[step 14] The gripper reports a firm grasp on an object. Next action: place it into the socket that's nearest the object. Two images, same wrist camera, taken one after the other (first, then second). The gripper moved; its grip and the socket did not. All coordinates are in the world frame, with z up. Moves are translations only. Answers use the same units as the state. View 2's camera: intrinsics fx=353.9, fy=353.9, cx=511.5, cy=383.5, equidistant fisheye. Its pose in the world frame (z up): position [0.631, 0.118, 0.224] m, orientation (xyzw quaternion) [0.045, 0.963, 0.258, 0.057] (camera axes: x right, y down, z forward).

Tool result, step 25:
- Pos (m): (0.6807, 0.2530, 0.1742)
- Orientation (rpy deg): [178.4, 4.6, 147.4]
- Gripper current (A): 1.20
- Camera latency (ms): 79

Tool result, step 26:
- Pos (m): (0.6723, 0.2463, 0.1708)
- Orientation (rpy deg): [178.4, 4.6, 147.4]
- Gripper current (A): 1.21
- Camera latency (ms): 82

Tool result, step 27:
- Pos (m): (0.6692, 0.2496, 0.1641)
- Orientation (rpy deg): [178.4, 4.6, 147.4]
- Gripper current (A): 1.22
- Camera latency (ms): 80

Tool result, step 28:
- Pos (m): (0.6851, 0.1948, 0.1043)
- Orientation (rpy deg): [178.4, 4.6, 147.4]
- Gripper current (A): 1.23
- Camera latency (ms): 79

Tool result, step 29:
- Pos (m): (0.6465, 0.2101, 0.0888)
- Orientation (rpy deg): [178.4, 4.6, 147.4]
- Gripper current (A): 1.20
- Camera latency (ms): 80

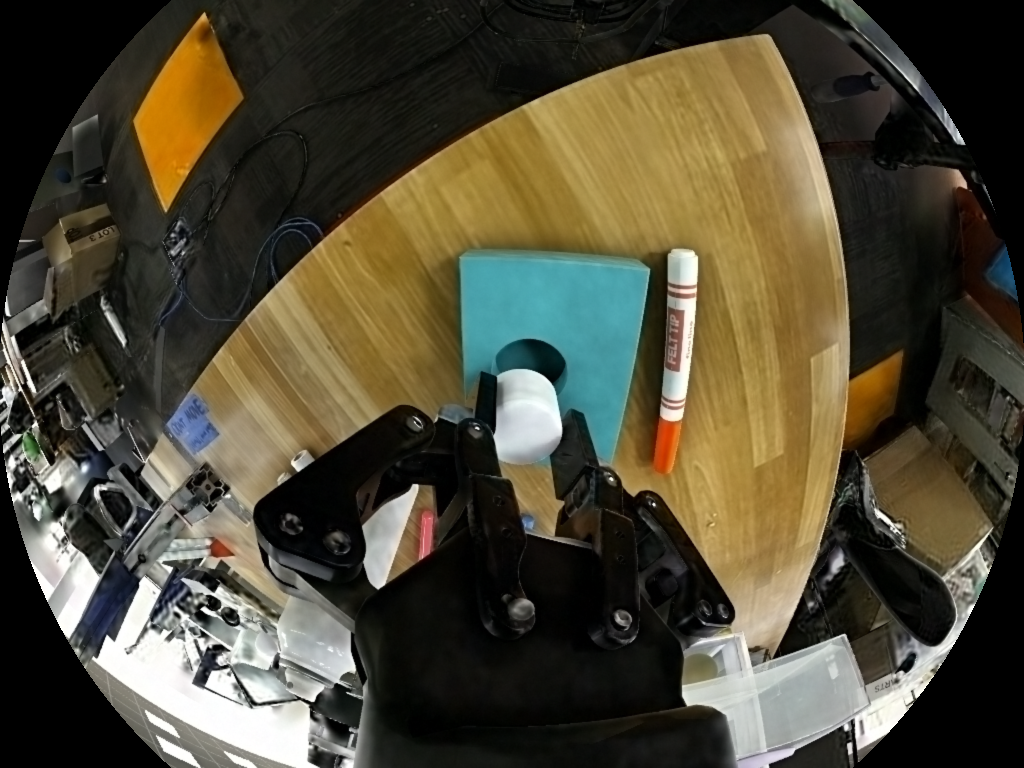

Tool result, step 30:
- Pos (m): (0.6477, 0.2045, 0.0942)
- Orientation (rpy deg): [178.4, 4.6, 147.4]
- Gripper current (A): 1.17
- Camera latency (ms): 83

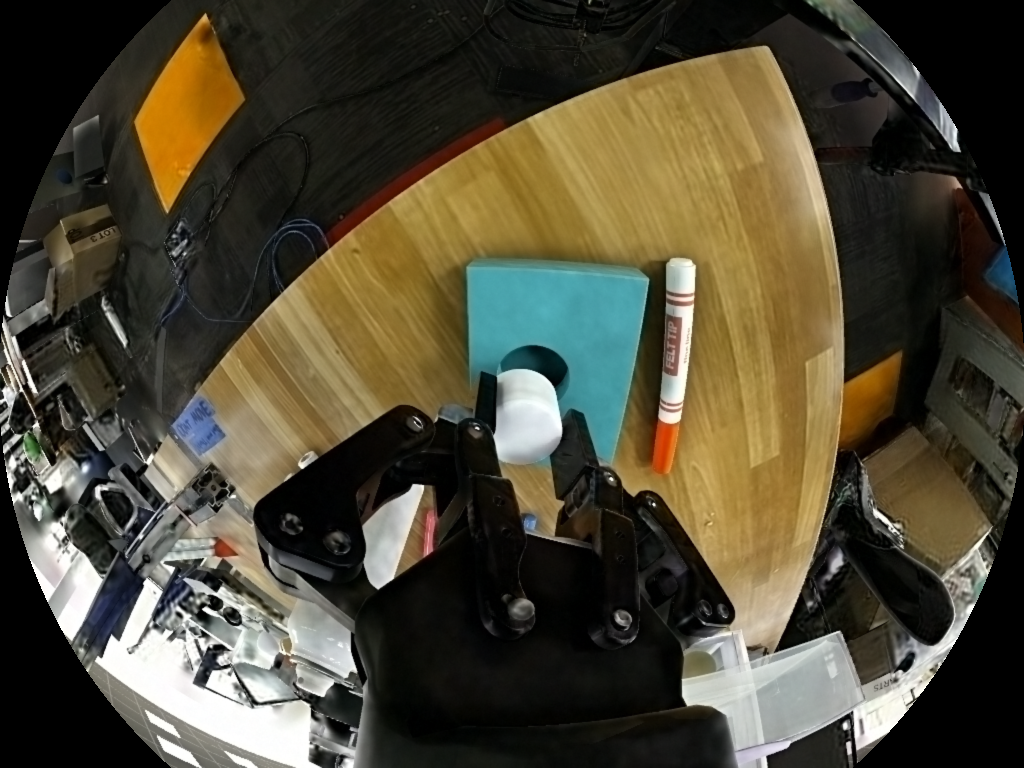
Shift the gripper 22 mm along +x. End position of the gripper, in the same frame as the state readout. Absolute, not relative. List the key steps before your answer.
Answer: Now at (0.6477, 0.2045, 0.0942)
Move by (0.0220, 0.0000, 0.0000)
x: 0.6477 + 0.0220 = 0.6697
y: 0.2045 + 0.0000 = 0.2045
z: 0.0942 + 0.0000 = 0.0942
=> (0.6697, 0.2045, 0.0942)
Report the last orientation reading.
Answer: [178.4, 4.6, 147.4]
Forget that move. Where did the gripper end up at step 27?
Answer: (0.6692, 0.2496, 0.1641)
